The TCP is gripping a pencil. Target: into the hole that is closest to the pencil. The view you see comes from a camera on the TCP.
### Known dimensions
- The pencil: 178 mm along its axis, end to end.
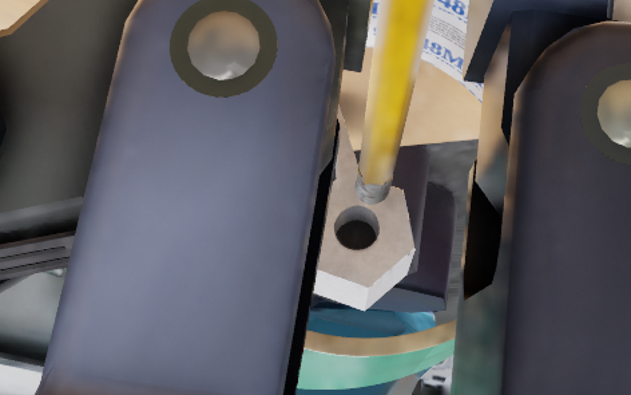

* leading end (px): x=372, y=187
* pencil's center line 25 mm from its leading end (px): x=378, y=152

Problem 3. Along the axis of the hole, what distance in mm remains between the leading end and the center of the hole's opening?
Can't tell exactly from nearly end-on: roughly 41 to 68 mm. A side view would settle it.
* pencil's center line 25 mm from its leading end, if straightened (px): x=376, y=152

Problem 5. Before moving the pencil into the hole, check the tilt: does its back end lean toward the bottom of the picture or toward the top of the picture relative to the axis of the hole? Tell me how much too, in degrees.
up, 0.2°

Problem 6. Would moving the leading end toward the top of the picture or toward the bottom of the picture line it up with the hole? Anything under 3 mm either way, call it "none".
none

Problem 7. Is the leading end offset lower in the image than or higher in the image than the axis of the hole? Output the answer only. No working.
lower

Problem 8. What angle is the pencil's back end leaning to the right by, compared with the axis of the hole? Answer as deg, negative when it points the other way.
1.0

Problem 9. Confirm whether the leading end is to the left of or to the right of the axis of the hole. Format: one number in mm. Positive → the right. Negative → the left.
2.5
